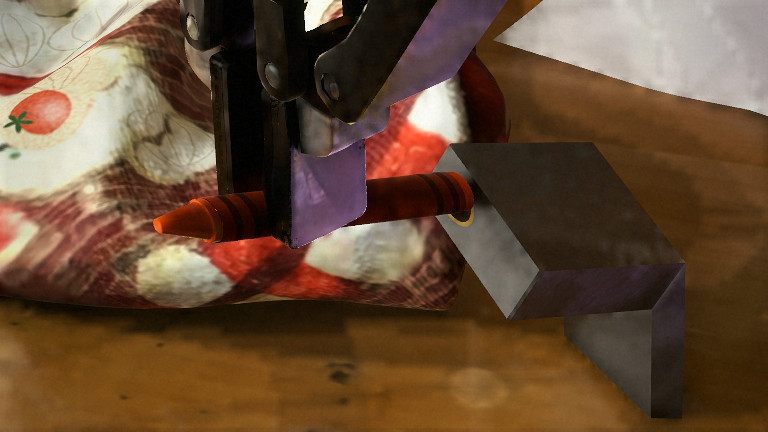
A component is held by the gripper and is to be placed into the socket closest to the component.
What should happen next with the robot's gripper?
Tilt the component's tail end 3.4° up in the image and 3.8° farther from the camera, pivoting on its leading end. Move the component 2.0 mm down in the image and 5.1 mm farther from the camera. Then slide it straight in.
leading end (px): [460, 190]
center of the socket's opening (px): [455, 199]
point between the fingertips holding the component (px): [292, 206]
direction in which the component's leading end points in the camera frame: [0.72, -0.09, 0.69]
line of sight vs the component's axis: 44.5°
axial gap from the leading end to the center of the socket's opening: 2.9 mm
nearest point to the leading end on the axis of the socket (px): [446, 200]
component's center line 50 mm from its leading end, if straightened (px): [289, 195]
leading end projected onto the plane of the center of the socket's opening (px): [470, 190]
